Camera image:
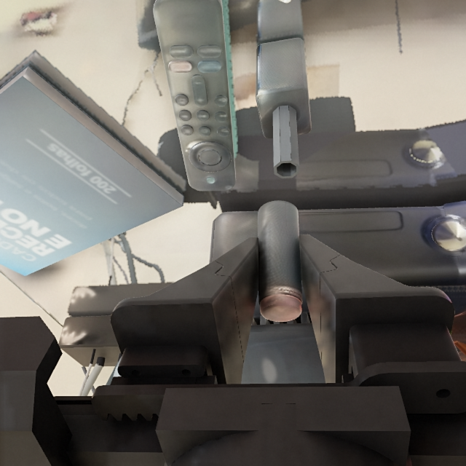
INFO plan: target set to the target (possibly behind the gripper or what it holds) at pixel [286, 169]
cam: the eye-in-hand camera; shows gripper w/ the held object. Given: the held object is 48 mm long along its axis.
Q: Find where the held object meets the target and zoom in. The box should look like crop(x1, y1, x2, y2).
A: crop(190, 100, 410, 320)
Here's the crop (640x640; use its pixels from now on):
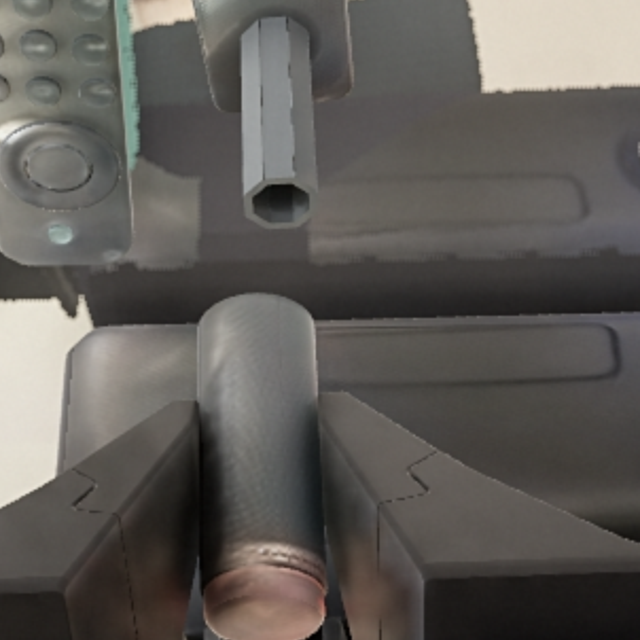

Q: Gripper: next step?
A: Move the held object 4.5 mm right and 6.9 mm farther from the camera. Then push it straight on.
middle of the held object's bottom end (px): (255, 330)
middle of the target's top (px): (281, 203)
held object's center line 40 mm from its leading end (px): (262, 572)
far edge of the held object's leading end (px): (257, 365)
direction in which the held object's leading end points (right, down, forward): [0.04, -0.81, 0.59]
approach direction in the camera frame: [0.04, -0.82, 0.58]
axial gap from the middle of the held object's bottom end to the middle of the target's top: 31.6 mm
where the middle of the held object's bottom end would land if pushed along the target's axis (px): (252, 175)
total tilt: 1°
